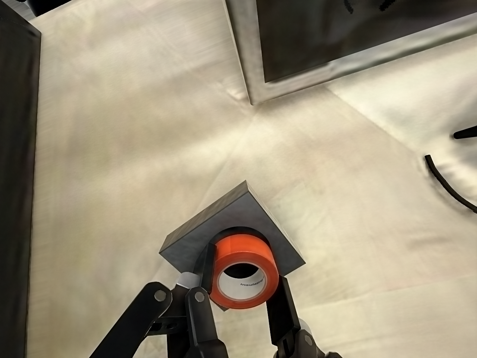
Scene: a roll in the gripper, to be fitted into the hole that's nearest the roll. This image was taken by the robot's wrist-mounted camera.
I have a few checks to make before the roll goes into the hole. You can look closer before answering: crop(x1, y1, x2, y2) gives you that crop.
crop(160, 210, 300, 350)
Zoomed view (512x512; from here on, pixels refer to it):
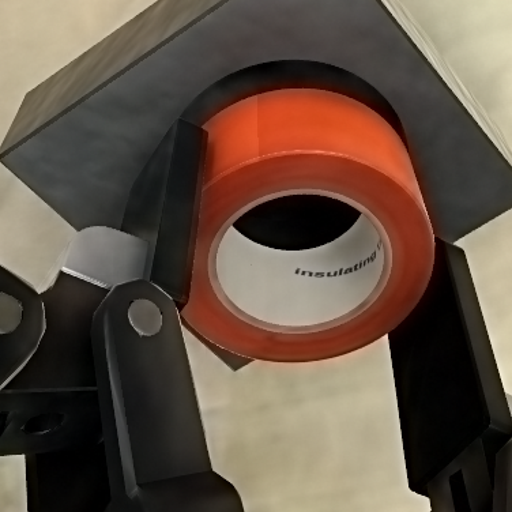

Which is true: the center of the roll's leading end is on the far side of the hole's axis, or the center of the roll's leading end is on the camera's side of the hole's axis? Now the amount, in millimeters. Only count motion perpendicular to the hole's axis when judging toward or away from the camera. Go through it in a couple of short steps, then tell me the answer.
Leading end at (294, 191), hole at (288, 165)
Gap along the axis ≈ 3.9 mm
Pushed straight in, it lands at (293, 178)
Its miss has a component of 12.6 px away from the camera
Scale that way ≈ 3.67 px/mm
Offset = 12.6 / 3.67 = 3.4 mm
Answer: Far side, 3.4 mm

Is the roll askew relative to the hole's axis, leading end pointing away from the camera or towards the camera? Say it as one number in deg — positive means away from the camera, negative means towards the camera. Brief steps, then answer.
Leading end at (294, 191)
10 mm back along its center line: (297, 226)
If it were straight, that would be at (297, 226)
The difference has a component of 0.2 px towards the camera
At about 3.86 px/mm, that's 0.2 / 3.86 = 0.1 mm
Its rear end leans asin(0.1 / 10) = 1° that way, so its leading end points away from the camera
Answer: +1

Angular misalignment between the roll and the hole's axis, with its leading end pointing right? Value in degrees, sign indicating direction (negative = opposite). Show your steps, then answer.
Leading end at (294, 191)
10 mm back along its center line: (297, 226)
If it were straight, that would be at (297, 226)
The difference has a component of 0.5 px right
At about 4.91 px/mm, that's 0.5 / 4.91 = 0.1 mm
Its rear end leans asin(0.1 / 10) = 1° that way, so its leading end points left
Answer: -1
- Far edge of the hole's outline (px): (296, 260)
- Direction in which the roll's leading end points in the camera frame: [-0.06, -0.32, 0.94]
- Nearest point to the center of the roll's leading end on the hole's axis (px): (289, 178)
